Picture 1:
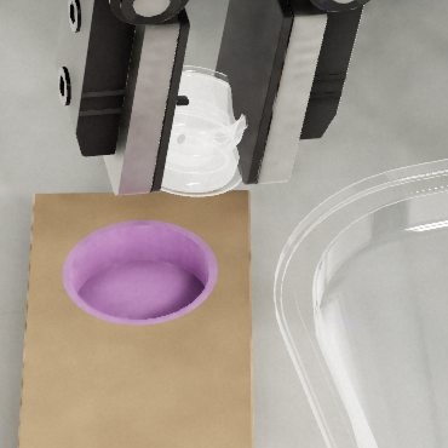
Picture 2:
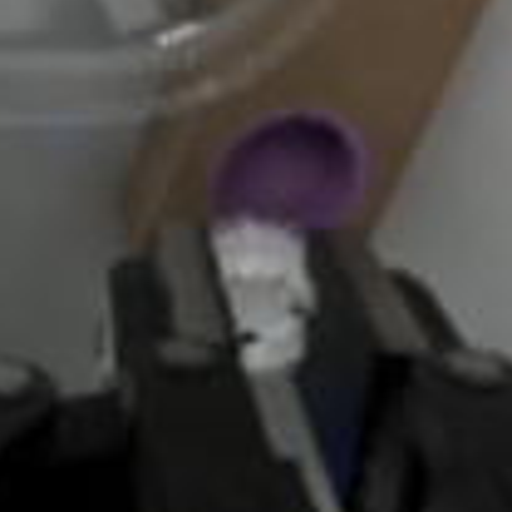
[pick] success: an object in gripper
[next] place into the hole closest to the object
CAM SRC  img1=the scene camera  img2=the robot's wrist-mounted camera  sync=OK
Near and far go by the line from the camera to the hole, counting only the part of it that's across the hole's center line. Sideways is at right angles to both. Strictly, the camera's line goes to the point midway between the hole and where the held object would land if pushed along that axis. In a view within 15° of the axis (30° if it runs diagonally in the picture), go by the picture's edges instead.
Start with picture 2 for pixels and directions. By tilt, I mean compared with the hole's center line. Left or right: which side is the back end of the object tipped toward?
Left
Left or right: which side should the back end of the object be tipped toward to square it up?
Right
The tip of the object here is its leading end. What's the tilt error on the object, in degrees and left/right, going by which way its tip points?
12° right
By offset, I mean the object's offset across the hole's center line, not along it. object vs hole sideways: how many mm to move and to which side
9.9 mm, right
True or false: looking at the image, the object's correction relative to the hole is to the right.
True
